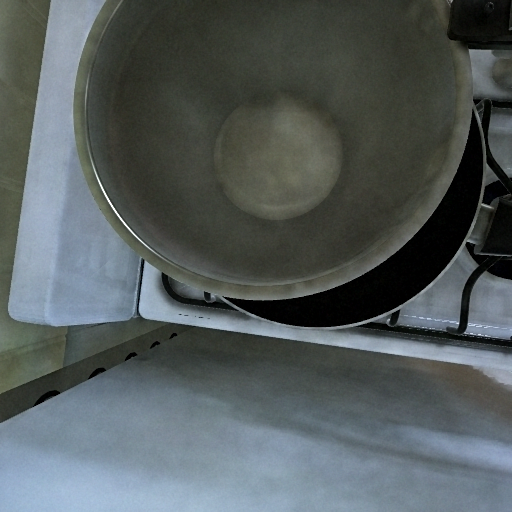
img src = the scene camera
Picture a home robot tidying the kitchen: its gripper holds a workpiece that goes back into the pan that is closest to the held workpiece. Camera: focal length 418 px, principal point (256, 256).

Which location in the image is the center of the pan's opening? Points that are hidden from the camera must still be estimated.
(314, 166)

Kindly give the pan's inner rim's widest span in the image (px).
326 px

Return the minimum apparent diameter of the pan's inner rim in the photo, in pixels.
315 px

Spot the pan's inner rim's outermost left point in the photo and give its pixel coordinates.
(158, 170)

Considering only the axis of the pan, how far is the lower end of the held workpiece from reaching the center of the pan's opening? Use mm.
Hard to tell from nearly end-on: roughly 0 to 32 mm. A look from the side would help.

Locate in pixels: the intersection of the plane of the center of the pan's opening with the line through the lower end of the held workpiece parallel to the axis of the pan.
(277, 157)

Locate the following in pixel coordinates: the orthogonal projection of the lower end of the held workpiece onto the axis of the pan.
(314, 164)

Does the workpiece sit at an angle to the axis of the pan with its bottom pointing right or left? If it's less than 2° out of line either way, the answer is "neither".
neither

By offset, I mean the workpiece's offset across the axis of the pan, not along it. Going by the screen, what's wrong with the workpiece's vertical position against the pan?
It's high

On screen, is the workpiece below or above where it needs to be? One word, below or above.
above

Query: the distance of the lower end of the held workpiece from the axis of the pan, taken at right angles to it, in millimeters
30.9 mm
